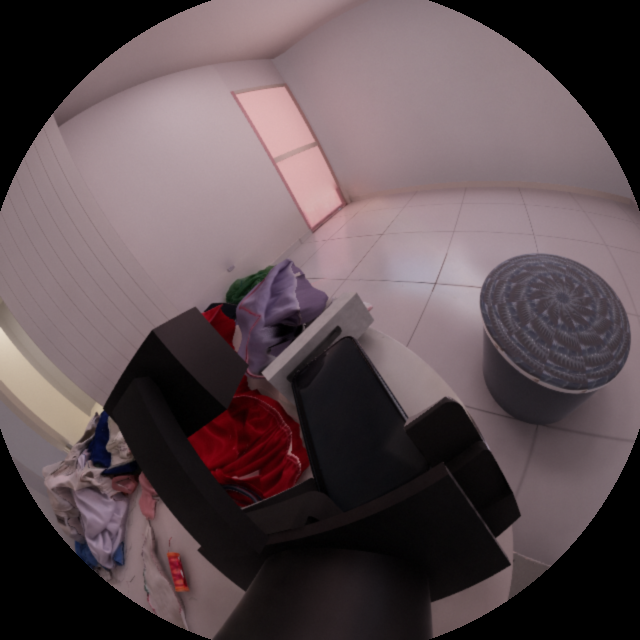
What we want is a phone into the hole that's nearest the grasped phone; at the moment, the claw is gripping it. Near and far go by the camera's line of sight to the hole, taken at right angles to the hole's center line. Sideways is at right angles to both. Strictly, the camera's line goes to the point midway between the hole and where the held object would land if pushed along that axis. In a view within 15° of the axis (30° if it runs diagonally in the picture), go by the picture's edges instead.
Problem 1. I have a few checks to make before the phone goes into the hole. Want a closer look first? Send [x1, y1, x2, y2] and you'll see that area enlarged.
[230, 320, 470, 560]
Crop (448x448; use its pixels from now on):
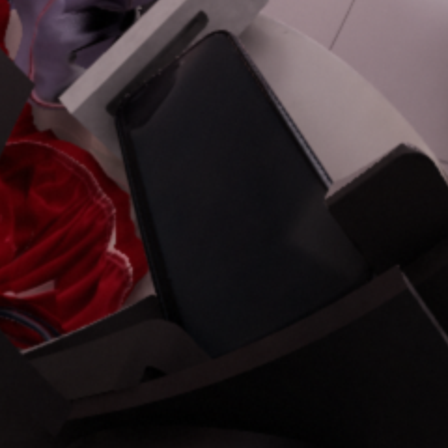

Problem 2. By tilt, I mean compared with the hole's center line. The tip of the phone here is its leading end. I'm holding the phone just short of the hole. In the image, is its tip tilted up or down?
Up

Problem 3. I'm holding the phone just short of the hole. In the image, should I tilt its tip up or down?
Down

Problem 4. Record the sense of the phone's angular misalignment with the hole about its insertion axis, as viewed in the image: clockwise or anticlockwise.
anticlockwise
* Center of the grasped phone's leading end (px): x=169, y=68
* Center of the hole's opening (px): x=159, y=63
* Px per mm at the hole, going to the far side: 1.5
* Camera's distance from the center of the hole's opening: 25.7 cm
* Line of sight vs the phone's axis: 40°
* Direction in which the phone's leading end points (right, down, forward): [-0.24, -0.47, 0.85]
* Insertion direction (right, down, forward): [-0.46, -0.09, 0.88]
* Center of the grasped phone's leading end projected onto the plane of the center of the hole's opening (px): x=158, y=63
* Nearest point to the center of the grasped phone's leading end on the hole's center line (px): x=169, y=68
